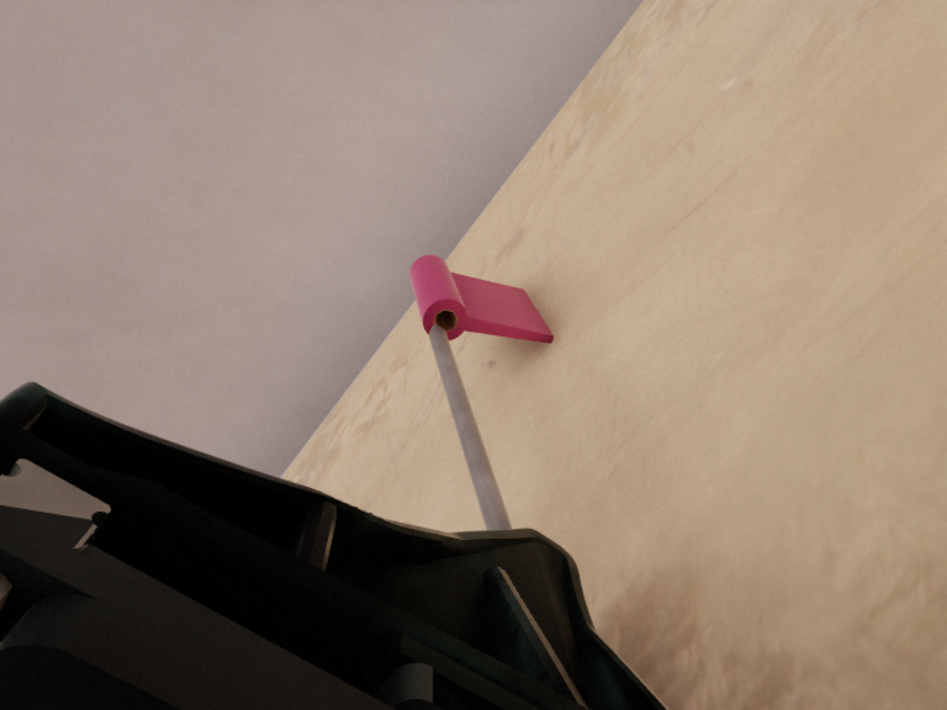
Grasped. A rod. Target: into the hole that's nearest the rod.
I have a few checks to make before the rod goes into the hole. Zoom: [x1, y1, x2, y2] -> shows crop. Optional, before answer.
[380, 260, 510, 390]
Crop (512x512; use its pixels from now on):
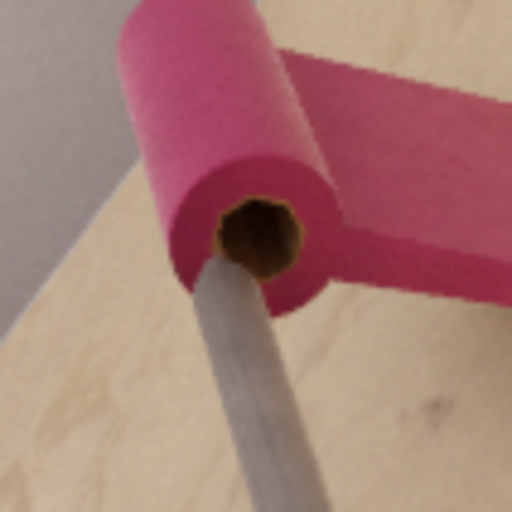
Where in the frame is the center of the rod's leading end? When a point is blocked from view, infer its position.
(215, 262)
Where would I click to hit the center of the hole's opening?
(258, 239)
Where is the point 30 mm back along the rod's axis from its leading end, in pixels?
(267, 428)
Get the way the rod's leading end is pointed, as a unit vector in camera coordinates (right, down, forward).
[-0.19, -0.51, 0.84]
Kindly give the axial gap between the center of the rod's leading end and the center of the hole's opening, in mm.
3.2 mm
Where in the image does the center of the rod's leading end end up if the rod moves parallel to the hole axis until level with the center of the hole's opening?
(211, 248)
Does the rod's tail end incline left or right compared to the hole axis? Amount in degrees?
Right, 0.1 degrees
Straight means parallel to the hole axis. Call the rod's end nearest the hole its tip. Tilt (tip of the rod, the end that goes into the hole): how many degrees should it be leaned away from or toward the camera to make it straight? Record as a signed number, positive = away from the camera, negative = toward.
4.8°
